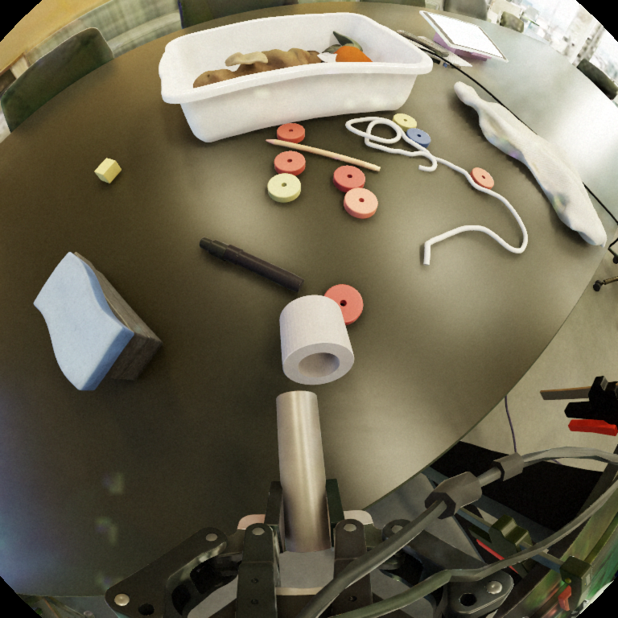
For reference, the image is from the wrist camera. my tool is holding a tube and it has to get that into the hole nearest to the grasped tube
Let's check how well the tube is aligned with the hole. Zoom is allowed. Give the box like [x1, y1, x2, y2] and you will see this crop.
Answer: [180, 290, 470, 580]
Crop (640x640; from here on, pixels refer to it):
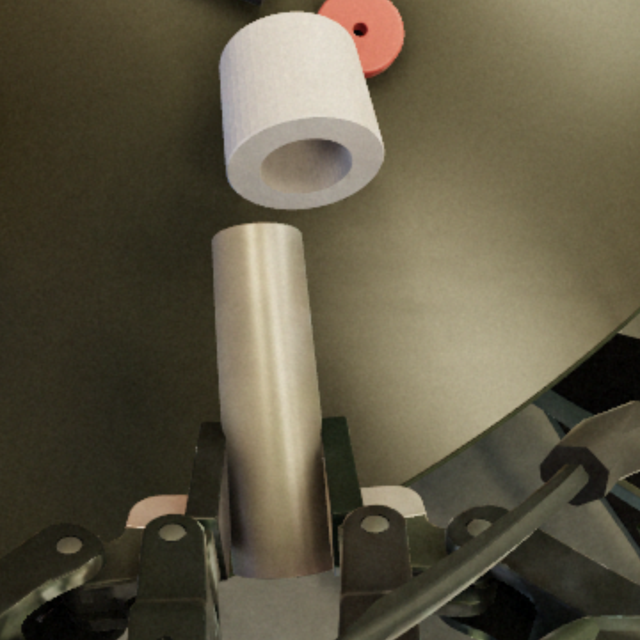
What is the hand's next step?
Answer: Tilt the tube's rear end 2° right and 9° towards the camera, pivoting on its leading end. Shift the tube 16 mm right. Then guide it straight in.
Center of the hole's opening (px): (306, 167)
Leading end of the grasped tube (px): (256, 238)
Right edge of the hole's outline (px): (352, 161)
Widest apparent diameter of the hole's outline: 94 px
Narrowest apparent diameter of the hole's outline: 53 px
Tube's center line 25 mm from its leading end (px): (263, 327)
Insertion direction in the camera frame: [-0.11, -0.68, 0.73]
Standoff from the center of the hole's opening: 21 mm
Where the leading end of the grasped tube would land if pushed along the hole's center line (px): (250, 177)
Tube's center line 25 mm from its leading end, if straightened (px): (266, 322)
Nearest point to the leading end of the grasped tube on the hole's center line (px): (316, 229)
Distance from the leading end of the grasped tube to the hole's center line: 16 mm
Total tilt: 9°
